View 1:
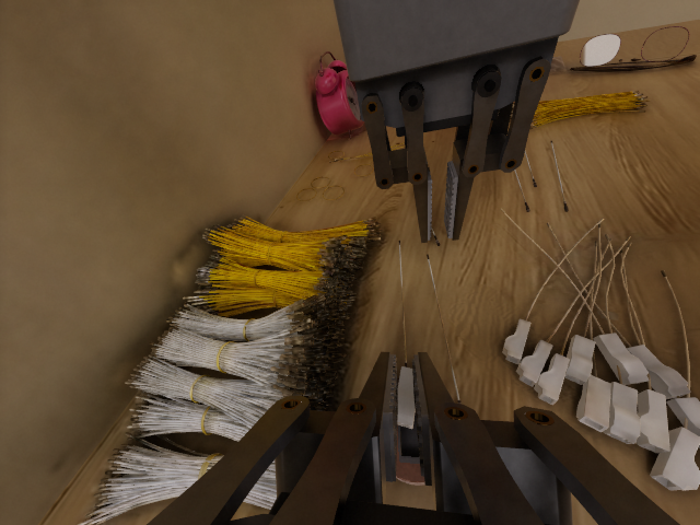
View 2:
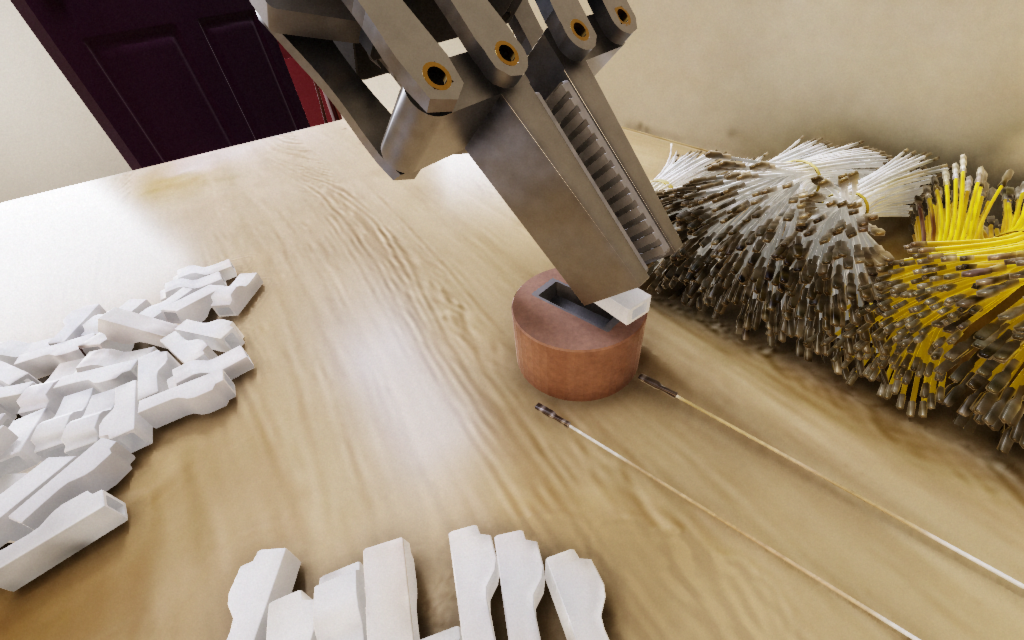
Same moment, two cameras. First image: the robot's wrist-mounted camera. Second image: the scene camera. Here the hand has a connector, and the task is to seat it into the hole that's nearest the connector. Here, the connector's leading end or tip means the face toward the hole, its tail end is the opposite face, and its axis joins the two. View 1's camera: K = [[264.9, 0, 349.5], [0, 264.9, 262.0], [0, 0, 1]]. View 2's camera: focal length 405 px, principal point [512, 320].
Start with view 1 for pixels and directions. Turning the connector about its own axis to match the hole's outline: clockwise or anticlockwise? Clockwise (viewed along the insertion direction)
Anticlockwise
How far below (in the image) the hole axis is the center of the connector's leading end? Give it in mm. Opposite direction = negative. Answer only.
-10.5
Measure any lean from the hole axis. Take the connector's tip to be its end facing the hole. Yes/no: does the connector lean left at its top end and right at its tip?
no
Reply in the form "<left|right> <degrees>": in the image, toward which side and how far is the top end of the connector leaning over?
right 2
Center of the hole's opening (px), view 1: [410, 423]
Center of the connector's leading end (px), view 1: [407, 397]
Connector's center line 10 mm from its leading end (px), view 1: [406, 392]
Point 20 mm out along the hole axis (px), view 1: [408, 414]
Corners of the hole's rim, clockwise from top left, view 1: [398, 394], [418, 395], [423, 457], [400, 455]
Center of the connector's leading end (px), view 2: [606, 298]
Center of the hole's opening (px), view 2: [577, 302]
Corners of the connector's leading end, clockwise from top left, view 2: [567, 285], [589, 273], [649, 311], [626, 326]
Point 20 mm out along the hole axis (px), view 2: [579, 253]
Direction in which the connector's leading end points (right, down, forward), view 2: [0.10, 0.73, 0.68]
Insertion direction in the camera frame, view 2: [0.08, 0.75, 0.66]
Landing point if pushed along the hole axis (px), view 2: [605, 313]
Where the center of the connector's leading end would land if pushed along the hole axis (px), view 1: [407, 401]
